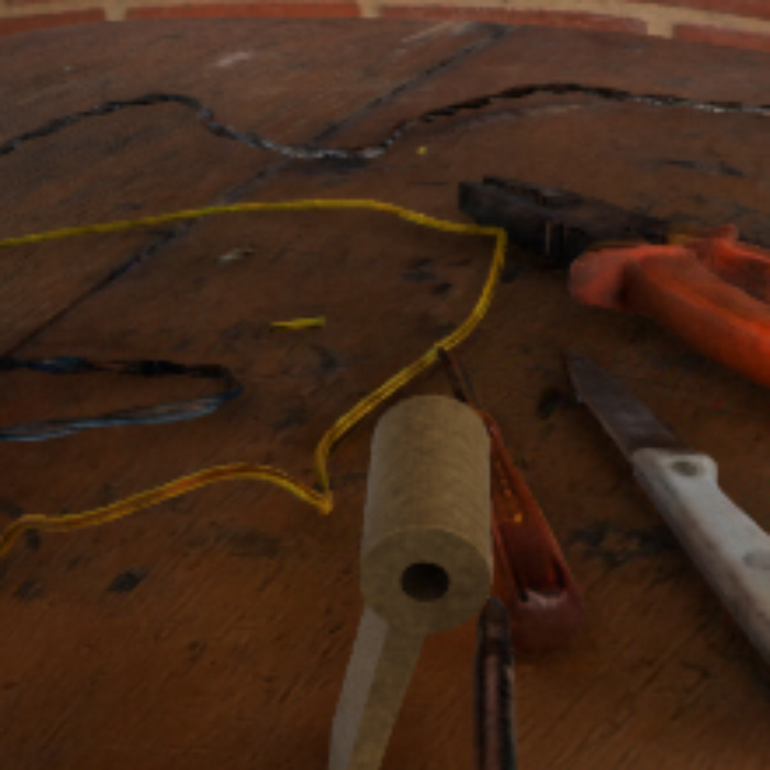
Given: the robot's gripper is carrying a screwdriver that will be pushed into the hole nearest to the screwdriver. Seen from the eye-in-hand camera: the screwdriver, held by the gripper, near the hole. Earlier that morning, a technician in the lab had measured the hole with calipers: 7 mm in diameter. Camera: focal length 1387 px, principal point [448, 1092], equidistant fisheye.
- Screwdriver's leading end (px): [492, 596]
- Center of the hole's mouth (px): [425, 581]
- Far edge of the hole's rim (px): [425, 601]
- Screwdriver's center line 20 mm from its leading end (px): [494, 678]
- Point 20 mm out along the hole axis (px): [421, 668]
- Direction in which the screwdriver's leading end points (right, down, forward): [0.01, -0.79, 0.61]
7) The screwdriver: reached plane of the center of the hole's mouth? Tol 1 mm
No
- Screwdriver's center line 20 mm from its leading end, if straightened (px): [493, 686]
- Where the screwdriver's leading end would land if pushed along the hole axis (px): [491, 581]
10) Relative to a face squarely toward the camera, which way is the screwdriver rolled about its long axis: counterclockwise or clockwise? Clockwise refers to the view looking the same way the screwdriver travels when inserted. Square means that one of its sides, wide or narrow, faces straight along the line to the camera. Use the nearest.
Clockwise
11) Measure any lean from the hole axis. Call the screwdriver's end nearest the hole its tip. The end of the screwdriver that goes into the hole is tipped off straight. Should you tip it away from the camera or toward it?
toward
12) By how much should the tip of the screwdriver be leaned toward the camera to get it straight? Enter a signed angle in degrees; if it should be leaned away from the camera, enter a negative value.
4°
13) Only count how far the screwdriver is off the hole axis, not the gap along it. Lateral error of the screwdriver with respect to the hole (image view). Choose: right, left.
Right
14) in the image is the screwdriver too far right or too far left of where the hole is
too far right
